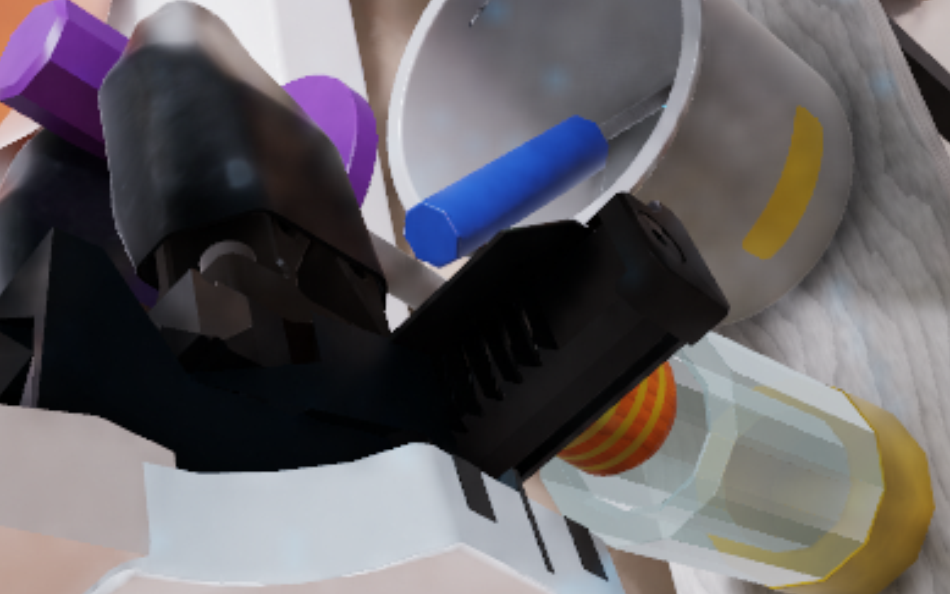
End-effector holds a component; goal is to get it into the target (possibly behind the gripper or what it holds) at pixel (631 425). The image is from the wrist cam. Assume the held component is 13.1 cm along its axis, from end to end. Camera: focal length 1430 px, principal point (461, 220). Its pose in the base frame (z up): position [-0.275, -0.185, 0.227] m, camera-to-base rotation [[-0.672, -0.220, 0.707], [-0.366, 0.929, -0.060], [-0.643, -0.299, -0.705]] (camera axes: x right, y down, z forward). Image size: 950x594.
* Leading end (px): (630, 416)
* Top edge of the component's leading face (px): (656, 361)
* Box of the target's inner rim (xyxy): [560, 339, 708, 515]
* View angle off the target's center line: 35.9°
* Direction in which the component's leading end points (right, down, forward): [0.68, 0.45, 0.58]
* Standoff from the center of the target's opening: 13.5 mm
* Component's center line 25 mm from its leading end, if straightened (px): (549, 387)
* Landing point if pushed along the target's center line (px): (670, 431)
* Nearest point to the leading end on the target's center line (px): (591, 411)
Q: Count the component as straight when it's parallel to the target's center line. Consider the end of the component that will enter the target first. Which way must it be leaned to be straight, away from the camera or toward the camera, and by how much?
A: Away from the camera, 7.9°
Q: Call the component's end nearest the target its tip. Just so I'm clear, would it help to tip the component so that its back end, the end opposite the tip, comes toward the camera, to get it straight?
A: Yes
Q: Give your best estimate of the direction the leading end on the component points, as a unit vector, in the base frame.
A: [-0.14, 0.14, -0.98]
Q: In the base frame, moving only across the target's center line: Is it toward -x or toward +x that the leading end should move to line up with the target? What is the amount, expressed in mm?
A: 8.8 mm +x
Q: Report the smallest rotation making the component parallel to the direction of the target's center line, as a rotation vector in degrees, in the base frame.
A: [-8, -8, 0]
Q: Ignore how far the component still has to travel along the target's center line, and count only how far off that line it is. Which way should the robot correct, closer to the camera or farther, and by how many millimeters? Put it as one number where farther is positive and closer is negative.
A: +8.9 mm
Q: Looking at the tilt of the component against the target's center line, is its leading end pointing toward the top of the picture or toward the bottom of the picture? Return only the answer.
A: Down
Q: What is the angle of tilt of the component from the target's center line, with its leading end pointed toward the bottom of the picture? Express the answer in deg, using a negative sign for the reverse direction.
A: 8.3
